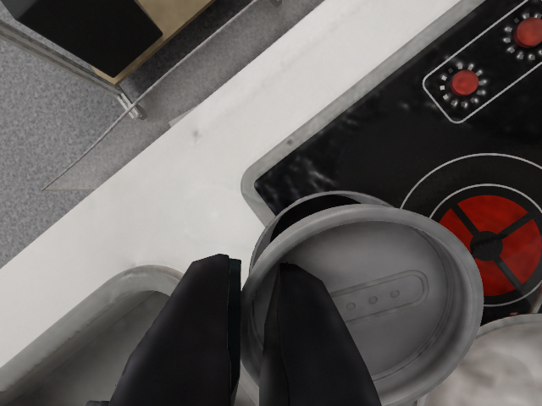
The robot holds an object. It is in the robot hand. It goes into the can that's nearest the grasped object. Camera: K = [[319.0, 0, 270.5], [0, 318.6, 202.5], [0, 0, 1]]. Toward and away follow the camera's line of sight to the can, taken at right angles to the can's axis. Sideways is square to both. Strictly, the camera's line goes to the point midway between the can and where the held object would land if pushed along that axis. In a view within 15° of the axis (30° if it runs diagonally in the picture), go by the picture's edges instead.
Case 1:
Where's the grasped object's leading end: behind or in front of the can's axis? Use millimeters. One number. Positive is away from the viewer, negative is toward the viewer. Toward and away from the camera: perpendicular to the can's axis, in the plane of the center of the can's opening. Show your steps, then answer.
Leading end at [349, 303], can at [339, 282]
Gap along the axis ≈ 19.4 mm
Pushed straight in, it lands at [341, 284]
Its miss has a component of 1.8 px away from the viewer
Scale that way ≈ 2.84 px/mm
Offset = 1.8 / 2.84 = 0.6 mm
=> 0.6
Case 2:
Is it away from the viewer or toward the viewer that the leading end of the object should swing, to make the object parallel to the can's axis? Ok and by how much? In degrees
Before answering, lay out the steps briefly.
Leading end at [349, 303]
10 mm back along its center line: [360, 326]
If it were straight, that would be at [354, 316]
The difference has a component of 12.2 px away from the viewer
At about 3.84 px/mm, that's 12.2 / 3.84 = 3.2 mm
Its rear end leans asin(3.2 / 10) = 19° that way, so its leading end points toward the viewer
=> away, 19 degrees
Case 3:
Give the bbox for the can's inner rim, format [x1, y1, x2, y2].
[251, 194, 432, 369]
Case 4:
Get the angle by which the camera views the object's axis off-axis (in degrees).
39 degrees
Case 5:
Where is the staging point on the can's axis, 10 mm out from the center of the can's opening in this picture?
[343, 291]
